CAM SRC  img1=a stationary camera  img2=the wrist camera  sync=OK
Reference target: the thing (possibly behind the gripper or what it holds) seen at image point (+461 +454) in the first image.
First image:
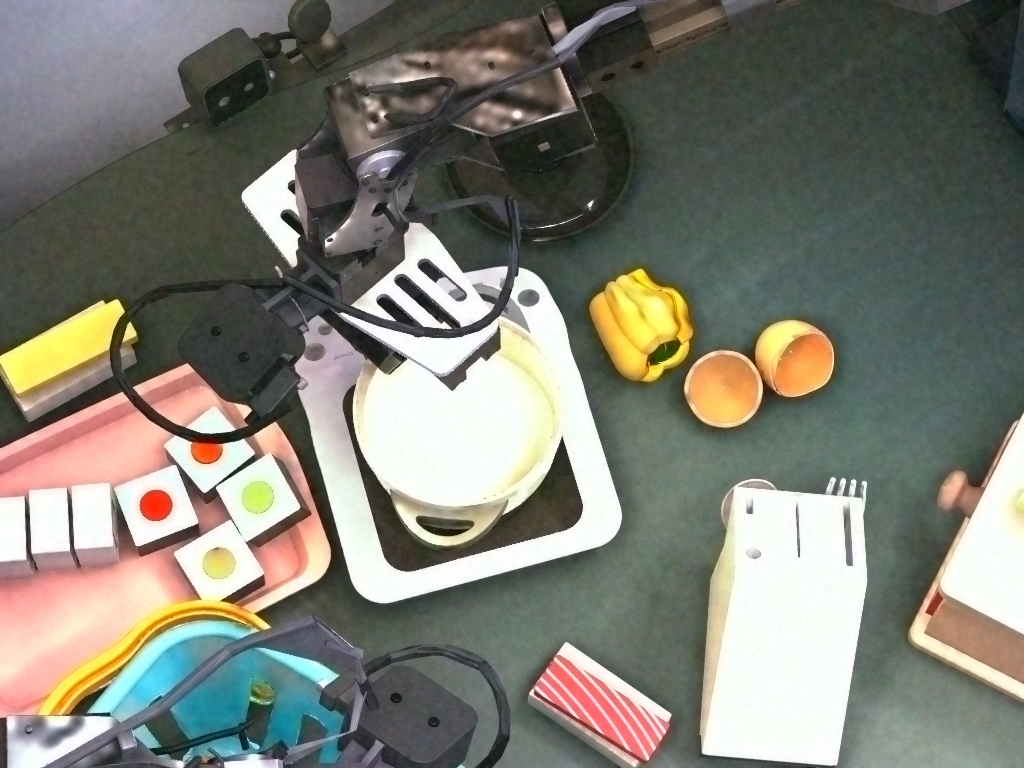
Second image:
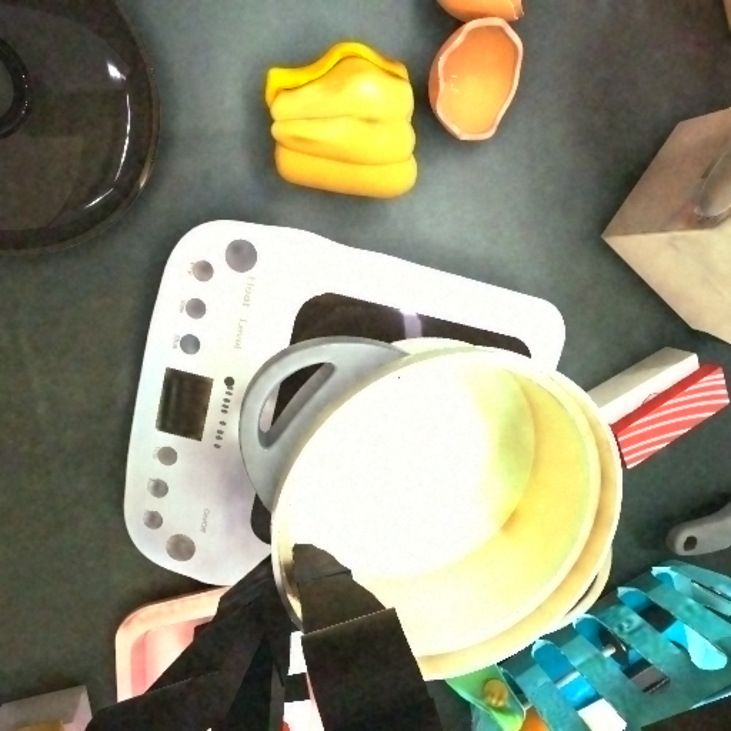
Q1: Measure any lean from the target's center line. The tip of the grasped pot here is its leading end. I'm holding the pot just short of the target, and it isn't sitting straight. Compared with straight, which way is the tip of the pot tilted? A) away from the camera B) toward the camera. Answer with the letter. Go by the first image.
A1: B
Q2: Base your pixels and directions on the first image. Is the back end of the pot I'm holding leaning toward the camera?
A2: No.
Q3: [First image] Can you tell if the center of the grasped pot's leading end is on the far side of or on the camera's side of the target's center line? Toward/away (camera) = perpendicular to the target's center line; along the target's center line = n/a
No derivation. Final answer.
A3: far side
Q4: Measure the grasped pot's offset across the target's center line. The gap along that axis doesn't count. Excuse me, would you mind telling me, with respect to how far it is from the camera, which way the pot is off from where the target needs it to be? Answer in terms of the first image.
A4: Too far from the camera
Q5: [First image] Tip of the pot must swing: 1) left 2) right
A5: 1
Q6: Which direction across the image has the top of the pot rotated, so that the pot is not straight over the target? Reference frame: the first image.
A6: Left
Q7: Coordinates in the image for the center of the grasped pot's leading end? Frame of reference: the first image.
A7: (462, 443)
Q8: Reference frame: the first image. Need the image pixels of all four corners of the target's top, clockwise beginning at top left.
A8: (292, 372), (559, 303), (633, 537), (359, 611)
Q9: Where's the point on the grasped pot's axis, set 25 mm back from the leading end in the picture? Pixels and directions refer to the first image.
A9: (460, 427)
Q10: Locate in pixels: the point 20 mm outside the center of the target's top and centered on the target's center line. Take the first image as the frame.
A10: (462, 443)
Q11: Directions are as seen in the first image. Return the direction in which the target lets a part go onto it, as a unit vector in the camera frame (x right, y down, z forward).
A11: [-0.03, 0.33, 0.94]
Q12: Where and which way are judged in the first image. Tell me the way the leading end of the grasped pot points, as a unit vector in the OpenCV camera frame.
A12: [0.02, 0.37, 0.93]
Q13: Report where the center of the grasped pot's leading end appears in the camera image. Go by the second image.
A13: (407, 452)
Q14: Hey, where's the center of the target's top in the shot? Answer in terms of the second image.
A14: (396, 440)
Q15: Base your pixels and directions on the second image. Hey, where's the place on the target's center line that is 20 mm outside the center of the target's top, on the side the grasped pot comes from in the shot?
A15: (412, 458)
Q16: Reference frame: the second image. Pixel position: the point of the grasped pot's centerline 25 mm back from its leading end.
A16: (426, 482)
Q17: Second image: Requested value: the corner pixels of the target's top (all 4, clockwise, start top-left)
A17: (274, 221), (578, 306), (484, 596), (198, 587)
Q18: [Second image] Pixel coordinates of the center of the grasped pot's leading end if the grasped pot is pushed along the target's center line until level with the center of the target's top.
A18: (394, 438)
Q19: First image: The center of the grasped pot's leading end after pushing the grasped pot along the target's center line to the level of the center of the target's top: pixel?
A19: (462, 452)
